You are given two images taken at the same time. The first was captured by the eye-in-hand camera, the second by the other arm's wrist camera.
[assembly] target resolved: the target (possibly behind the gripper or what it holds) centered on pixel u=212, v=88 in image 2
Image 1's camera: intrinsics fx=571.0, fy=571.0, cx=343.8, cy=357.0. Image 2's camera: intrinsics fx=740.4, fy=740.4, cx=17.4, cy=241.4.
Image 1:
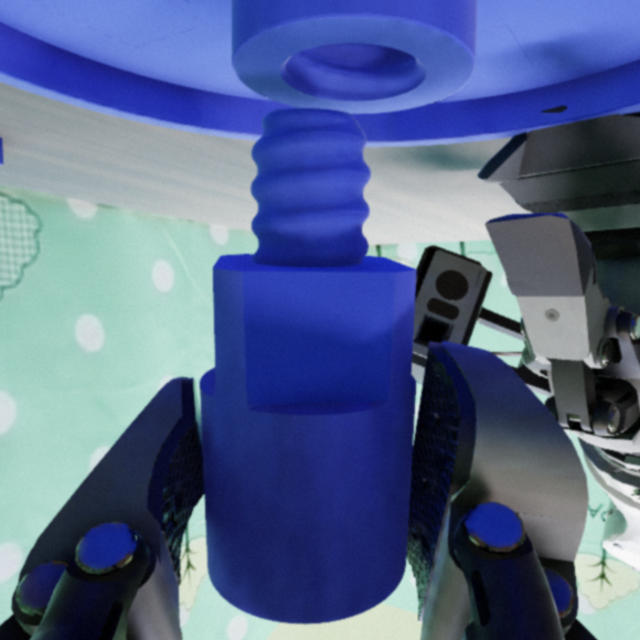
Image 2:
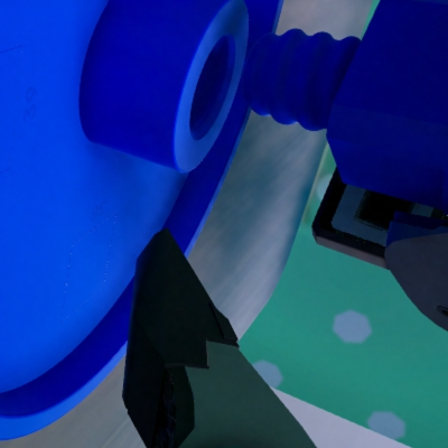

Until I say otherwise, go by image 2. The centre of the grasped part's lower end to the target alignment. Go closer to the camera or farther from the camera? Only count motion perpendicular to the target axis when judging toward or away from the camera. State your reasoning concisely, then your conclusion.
Image 2: leading end at (256, 69), target at (212, 88)
Image 1: leading end at (311, 115), target at (354, 76)
Let g be the gap along the axis, d the offset away from image 2's camera, and s the offset downward in image 2
s ≈ -6.9 mm
In image 2 it looks 8.5 mm out along the axis: 0.96 g + 0.29 d + 0.01 s = 8.5
In image 1 it looks 6.5 mm out along the axis: 0.94 g - 0.34 d - 0.09 s = 6.5
Solving: g = 7.7 mm, d = 4.0 mm
Answer: closer

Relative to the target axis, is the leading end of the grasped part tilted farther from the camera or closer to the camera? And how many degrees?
9 degrees farther

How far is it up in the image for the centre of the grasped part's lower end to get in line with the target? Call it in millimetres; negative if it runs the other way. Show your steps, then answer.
Leading end at (256, 69), target at (212, 88)
Gap along the axis ≈ 7.7 mm
Pushed straight in, it lands at (225, 61)
Its miss has a component of 29.2 px up in the image
Scale that way ≈ 4.23 px/mm
Offset = 29.2 / 4.23 = 6.9 mm
Answer: -6.9

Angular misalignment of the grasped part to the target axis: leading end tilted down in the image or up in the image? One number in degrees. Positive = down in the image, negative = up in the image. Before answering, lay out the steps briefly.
Leading end at (256, 69)
30 mm back along its center line: (384, 93)
If it were straight, that would be at (385, 101)
The difference has a component of 6.7 px up in the image
At about 4.76 px/mm, that's 6.7 / 4.76 = 1.4 mm
Its back end leans asin(1.4 / 30) = 3° that way, so its leading end points down in the image
Answer: 3

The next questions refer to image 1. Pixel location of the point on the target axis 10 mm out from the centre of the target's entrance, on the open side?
(353, 132)

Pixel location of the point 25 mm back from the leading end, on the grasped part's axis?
(309, 255)

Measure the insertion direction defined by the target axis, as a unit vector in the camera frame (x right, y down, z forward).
[0.02, -1.00, -0.10]

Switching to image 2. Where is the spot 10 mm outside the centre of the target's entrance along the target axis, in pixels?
(252, 99)

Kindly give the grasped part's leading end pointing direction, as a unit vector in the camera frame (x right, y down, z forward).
[-0.75, -0.31, 0.58]

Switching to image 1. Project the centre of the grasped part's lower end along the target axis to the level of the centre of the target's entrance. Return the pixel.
(311, 71)

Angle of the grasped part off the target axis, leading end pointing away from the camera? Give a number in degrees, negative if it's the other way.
-9

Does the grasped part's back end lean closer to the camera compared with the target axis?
no
